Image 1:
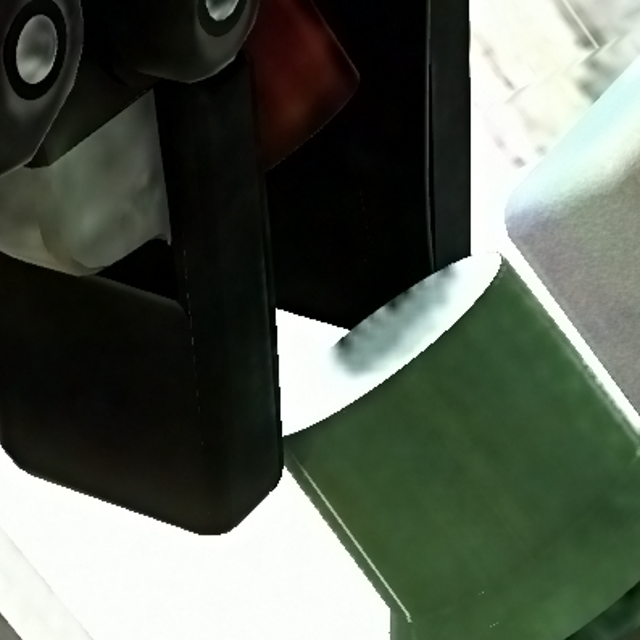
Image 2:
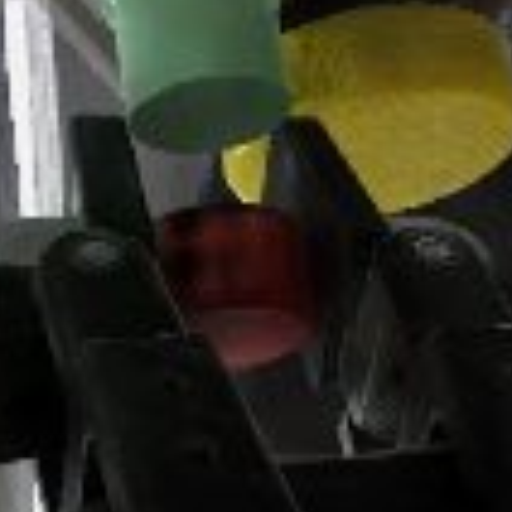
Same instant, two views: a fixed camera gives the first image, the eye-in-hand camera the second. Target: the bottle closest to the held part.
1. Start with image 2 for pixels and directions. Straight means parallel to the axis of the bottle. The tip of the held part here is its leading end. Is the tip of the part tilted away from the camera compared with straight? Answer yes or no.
yes
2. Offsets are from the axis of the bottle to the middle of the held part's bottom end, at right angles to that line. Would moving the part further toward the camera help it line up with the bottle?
Yes
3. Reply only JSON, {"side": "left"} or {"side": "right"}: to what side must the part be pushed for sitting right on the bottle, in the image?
{"side": "right"}
